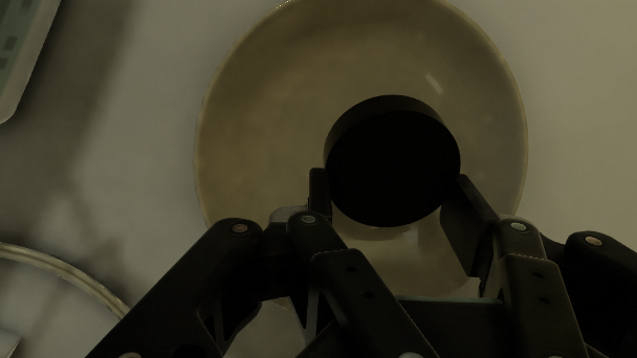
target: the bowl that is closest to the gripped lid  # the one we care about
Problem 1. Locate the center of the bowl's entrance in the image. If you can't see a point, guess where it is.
(364, 166)

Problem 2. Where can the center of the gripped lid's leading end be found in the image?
(386, 154)

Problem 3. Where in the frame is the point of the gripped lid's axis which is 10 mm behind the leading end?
(390, 167)

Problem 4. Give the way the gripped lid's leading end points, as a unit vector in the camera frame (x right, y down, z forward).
[-0.04, -0.54, 0.84]

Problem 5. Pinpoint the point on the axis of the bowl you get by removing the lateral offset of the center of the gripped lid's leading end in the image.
(368, 170)

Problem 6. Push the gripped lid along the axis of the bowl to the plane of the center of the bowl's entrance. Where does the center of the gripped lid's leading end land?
(381, 151)

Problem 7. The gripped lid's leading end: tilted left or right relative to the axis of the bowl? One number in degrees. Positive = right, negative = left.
1

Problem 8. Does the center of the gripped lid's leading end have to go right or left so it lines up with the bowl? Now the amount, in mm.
6.7 mm left

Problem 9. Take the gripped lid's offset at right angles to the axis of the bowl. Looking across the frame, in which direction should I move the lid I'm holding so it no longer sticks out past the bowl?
To the left.

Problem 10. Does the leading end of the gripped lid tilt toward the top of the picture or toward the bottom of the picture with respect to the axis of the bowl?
up

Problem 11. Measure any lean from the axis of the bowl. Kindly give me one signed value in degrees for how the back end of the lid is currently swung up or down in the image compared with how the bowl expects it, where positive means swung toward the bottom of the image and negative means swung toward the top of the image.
+20°

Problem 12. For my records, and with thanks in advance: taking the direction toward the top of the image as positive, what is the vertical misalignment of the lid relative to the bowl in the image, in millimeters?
+6.0 mm

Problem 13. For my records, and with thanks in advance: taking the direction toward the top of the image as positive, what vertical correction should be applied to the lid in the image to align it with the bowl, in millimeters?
-6.0 mm

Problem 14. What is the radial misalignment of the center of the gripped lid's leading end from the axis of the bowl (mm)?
9.0
